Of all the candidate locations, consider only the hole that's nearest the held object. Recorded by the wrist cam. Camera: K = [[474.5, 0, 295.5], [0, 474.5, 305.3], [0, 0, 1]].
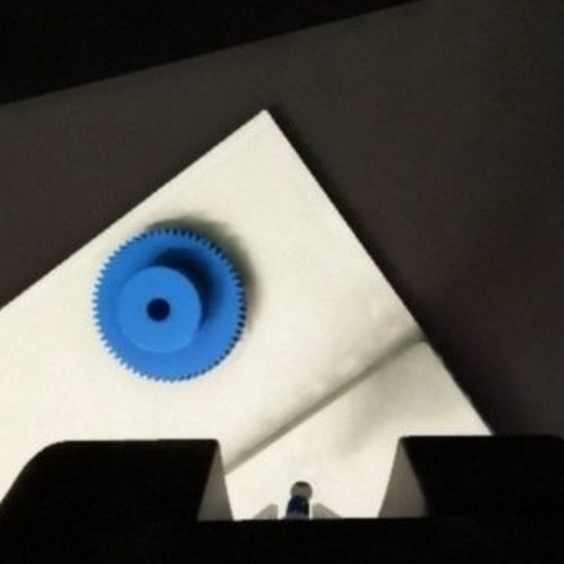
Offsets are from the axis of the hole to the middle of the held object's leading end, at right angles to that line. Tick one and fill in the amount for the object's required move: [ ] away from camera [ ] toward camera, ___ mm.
Away from camera, 4.0 mm
